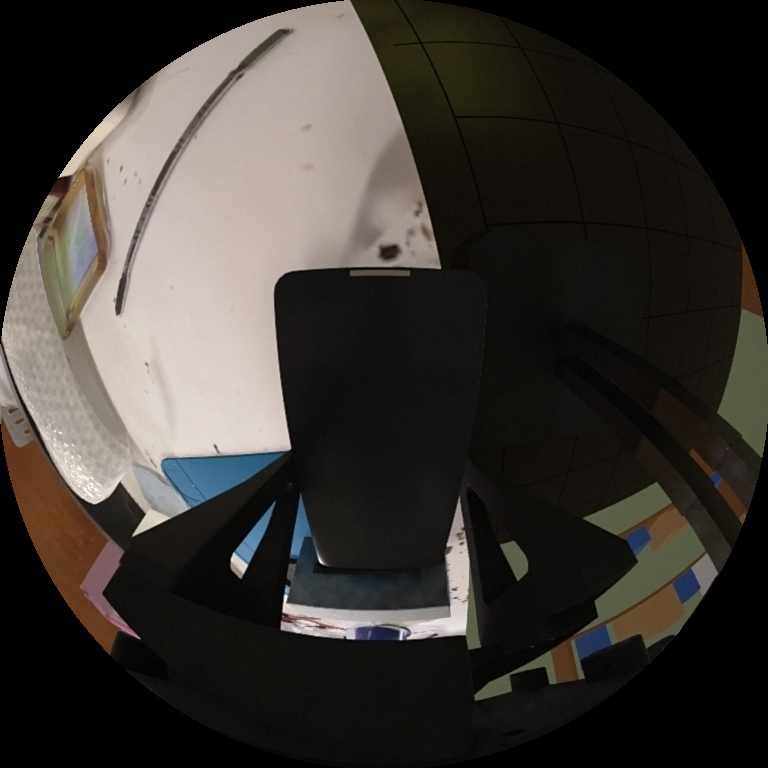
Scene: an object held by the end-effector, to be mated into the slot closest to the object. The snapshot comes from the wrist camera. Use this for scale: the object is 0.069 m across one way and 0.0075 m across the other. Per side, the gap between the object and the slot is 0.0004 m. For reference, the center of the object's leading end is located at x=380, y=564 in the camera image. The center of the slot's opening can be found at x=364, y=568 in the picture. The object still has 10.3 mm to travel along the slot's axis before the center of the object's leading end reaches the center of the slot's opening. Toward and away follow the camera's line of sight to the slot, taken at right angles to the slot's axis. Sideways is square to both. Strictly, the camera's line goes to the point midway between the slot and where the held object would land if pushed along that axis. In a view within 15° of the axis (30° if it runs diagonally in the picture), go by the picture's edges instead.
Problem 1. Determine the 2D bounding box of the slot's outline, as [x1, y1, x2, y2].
[312, 559, 421, 573]
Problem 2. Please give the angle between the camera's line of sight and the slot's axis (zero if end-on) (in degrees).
30
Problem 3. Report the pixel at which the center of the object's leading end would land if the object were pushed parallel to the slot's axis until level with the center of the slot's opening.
x=384, y=570
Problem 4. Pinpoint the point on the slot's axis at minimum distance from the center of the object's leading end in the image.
x=359, y=562
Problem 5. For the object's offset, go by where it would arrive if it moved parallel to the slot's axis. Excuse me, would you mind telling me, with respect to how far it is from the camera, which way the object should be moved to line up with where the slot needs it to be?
Farther from the camera
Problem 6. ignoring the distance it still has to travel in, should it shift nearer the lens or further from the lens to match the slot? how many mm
further from the lens, 8.9 mm
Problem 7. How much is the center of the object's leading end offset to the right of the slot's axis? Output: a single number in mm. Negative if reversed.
+9.8
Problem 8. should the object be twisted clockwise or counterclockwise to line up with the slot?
clockwise
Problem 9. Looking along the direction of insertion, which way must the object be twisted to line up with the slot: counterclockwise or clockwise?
clockwise
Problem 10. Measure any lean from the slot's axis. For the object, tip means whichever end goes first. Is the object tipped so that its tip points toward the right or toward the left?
Its tip points toward the left.
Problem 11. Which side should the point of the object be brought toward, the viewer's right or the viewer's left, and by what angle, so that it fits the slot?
The viewer's right, 15°
